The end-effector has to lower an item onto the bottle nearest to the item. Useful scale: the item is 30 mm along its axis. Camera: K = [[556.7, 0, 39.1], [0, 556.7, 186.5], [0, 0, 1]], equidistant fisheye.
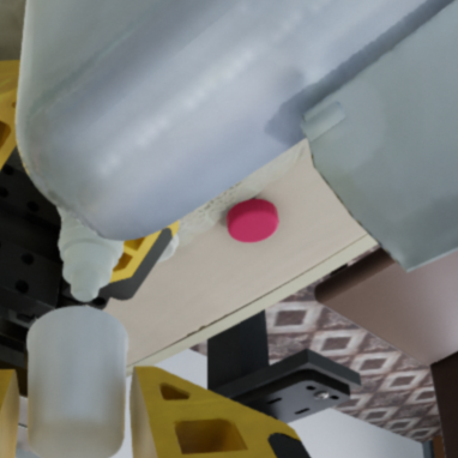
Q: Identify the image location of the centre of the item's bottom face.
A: [77, 341]

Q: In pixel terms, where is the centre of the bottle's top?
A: [83, 296]

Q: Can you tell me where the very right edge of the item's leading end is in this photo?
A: [127, 343]

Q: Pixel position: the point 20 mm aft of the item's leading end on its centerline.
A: [76, 406]

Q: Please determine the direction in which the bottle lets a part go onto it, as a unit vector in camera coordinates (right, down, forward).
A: [0.15, -0.72, 0.67]

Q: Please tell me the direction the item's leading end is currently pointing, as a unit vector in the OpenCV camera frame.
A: [0.06, -0.52, 0.85]

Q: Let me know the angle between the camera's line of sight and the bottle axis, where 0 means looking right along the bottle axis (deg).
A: 58.2

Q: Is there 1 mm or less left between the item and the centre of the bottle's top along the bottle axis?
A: no

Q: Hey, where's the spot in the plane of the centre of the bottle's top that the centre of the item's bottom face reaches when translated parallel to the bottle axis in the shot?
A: [83, 297]

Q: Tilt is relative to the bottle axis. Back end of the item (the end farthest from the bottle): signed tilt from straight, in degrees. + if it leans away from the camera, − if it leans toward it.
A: -15.8°

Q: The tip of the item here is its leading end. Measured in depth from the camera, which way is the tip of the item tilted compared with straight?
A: Away from the camera

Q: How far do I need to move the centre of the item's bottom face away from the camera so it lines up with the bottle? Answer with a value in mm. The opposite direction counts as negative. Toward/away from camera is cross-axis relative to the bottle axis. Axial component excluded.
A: -0.5
